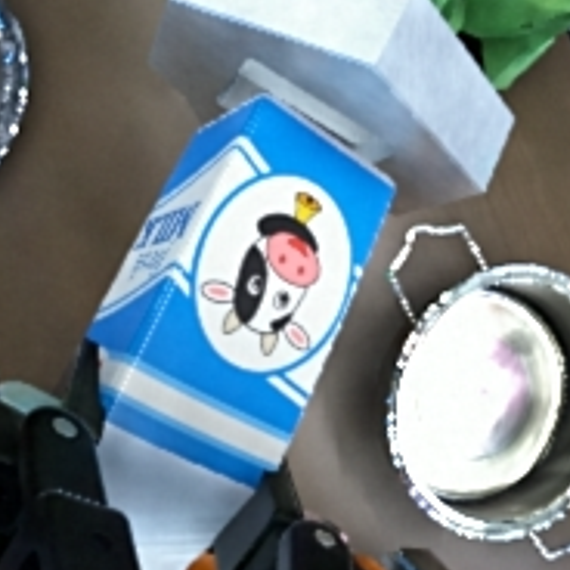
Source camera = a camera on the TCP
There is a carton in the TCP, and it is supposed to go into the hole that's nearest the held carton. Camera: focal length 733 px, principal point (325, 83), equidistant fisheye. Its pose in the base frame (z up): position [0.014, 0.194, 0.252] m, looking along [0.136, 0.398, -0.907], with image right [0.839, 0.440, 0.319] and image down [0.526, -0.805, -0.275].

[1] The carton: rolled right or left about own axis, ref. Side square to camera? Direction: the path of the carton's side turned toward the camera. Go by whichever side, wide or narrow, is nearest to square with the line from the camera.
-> Right
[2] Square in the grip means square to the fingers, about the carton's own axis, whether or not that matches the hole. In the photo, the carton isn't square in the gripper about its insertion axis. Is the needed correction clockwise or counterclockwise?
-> Counterclockwise
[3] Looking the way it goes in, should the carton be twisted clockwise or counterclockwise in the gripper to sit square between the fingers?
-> It should be twisted counterclockwise in the gripper.
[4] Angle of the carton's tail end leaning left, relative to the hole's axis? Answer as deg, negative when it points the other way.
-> -2
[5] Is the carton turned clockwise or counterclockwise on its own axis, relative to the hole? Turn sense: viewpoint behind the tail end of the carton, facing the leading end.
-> Clockwise
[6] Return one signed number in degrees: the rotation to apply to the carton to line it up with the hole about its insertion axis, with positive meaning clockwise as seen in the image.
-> -11
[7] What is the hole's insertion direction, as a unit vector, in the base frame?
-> [0.00, 1.00, 0.00]
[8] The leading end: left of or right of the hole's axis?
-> Right
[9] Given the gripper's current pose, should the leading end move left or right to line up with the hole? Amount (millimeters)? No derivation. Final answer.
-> Left, 2.2 mm
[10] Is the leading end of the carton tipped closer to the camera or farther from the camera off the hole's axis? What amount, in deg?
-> Farther, 8 degrees
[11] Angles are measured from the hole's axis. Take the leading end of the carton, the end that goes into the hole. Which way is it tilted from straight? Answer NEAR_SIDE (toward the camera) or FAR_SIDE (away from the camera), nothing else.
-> FAR_SIDE
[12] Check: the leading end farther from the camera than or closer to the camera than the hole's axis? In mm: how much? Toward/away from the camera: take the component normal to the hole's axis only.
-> Hard to tell from this view: somewhere between 3.0 mm closer and 7.0 mm farther. I'd look again from closer, or from another side.
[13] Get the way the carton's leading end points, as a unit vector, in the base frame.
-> [-0.02, 0.99, -0.14]
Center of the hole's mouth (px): (299, 124)
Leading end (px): (294, 152)
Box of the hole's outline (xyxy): [214, 55, 400, 178]
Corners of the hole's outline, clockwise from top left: (248, 55), (400, 151), (340, 178), (214, 101)
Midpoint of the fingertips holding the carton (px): (162, 416)
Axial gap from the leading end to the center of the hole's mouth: 7.4 mm
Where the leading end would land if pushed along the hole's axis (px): (308, 127)
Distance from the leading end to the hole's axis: 2.4 mm
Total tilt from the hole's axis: 8 degrees
